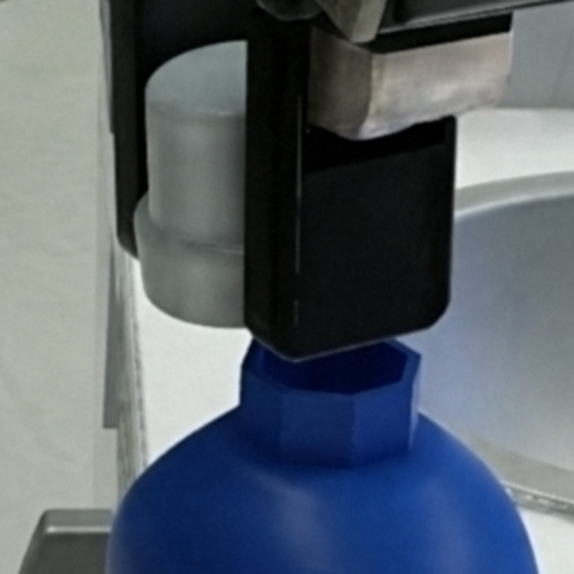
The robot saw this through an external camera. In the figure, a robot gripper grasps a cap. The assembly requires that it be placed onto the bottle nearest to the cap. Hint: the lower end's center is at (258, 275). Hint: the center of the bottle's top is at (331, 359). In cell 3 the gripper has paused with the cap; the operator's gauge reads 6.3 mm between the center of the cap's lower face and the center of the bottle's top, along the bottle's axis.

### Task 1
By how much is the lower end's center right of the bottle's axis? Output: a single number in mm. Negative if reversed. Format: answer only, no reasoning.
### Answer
-8.1
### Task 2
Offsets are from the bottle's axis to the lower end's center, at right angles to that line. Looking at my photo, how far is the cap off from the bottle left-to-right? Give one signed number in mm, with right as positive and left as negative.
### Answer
-8.1 mm
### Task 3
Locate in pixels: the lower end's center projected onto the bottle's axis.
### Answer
(333, 305)
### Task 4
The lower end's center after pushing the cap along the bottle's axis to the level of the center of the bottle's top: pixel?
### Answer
(256, 329)
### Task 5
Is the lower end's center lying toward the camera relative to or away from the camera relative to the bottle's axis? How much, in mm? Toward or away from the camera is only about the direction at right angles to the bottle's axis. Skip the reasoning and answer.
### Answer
away, 7.0 mm
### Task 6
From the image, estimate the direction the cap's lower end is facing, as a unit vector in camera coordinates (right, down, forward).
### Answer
[0.07, 0.86, 0.50]
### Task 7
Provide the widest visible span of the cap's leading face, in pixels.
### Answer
232 px
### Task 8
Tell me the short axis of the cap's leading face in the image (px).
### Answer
108 px
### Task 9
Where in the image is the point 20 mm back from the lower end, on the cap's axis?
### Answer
(240, 107)
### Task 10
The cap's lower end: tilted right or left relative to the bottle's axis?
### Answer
right
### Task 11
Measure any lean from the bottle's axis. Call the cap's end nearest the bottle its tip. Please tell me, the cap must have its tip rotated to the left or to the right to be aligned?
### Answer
To the left.
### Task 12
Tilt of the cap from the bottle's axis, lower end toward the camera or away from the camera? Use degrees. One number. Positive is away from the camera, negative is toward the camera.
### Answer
5
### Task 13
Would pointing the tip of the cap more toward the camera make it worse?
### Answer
No
